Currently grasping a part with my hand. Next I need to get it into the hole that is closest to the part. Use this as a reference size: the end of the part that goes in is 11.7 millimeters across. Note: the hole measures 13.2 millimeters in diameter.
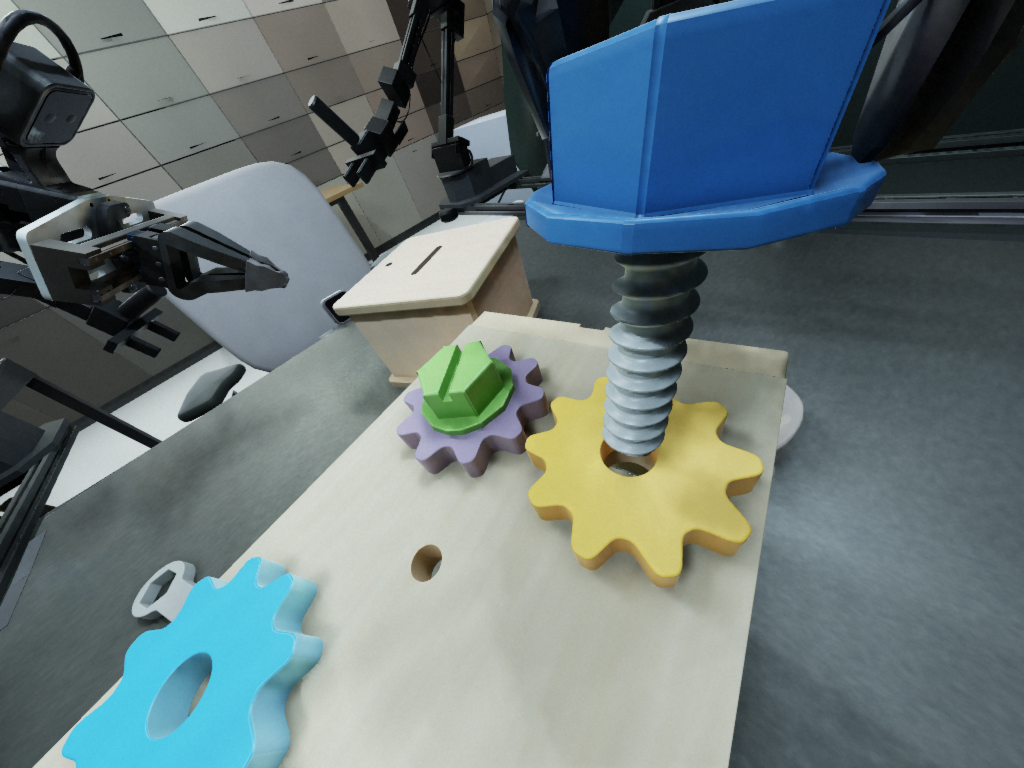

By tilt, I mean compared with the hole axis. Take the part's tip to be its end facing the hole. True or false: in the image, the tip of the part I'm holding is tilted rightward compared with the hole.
False
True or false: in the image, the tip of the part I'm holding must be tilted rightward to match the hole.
True
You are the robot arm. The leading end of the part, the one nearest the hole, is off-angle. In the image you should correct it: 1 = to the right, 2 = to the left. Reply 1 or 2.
1
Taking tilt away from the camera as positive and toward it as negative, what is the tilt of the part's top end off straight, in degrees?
+6.6°
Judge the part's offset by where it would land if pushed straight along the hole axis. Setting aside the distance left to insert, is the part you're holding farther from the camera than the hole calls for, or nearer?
Nearer
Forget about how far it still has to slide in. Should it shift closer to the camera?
No
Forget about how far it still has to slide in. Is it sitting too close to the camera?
Yes
